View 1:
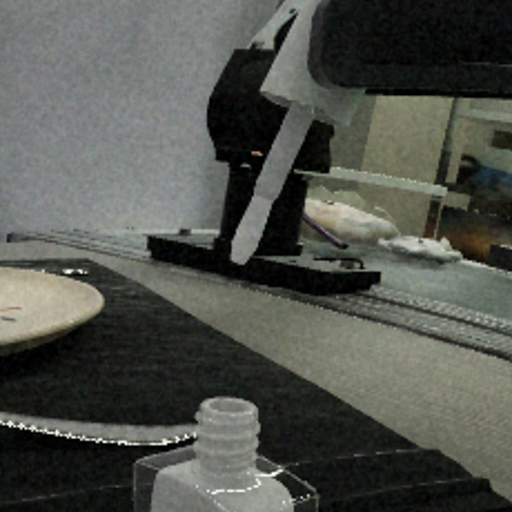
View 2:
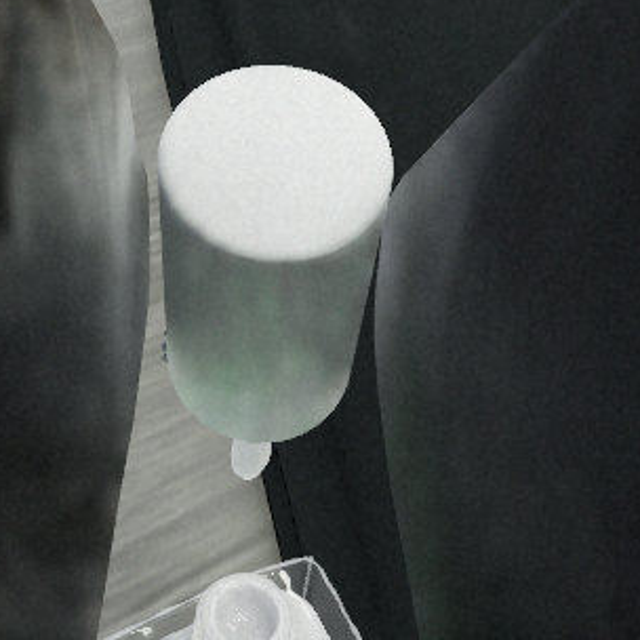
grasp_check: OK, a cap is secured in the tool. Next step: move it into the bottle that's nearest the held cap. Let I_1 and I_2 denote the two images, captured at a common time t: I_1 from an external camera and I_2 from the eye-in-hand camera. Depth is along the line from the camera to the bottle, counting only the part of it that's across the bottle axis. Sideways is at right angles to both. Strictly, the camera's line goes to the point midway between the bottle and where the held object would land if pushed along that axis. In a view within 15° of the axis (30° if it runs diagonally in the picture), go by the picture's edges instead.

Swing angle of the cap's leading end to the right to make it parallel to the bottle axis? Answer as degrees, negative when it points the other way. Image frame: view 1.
14

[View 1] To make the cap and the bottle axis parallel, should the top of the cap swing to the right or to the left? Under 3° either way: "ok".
left

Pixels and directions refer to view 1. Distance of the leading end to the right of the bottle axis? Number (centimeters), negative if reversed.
-0.15

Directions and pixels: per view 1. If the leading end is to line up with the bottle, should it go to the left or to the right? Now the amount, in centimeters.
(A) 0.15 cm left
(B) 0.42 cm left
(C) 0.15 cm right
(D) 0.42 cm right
C

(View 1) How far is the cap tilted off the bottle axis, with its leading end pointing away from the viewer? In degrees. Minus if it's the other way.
-1

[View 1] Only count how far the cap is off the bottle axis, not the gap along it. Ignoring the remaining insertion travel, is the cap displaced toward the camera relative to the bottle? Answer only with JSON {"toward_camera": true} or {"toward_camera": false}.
{"toward_camera": true}
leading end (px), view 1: x=237, y=262
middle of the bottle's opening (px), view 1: x=229, y=405
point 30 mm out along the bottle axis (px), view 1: x=250, y=233
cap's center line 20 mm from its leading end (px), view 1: x=285, y=149
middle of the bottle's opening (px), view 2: x=246, y=614
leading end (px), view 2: x=249, y=469
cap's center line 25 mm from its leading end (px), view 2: x=258, y=364
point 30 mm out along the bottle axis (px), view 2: x=268, y=458
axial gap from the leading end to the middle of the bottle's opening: 2.52 cm
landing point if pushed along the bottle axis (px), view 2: x=233, y=596
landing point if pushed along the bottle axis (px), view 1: x=220, y=408

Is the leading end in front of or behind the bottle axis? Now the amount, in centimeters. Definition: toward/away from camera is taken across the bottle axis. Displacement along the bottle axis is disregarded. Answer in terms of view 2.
0.17 cm behind
